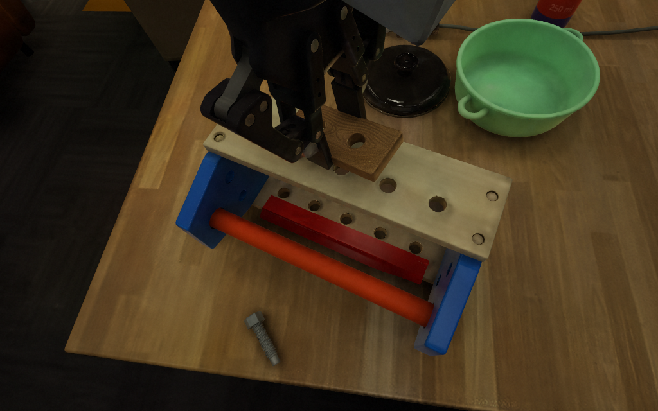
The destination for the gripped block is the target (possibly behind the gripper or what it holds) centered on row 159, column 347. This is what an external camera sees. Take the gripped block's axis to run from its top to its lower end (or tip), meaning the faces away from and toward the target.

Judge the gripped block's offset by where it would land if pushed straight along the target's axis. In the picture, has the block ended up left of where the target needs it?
Yes
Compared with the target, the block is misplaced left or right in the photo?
Left
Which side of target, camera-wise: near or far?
Far.
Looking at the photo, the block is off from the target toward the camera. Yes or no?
No
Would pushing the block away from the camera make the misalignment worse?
Yes
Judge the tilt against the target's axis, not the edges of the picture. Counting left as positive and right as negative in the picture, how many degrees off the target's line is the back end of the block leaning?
11°
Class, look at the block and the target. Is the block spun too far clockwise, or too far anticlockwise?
clockwise
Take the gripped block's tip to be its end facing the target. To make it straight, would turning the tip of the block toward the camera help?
No
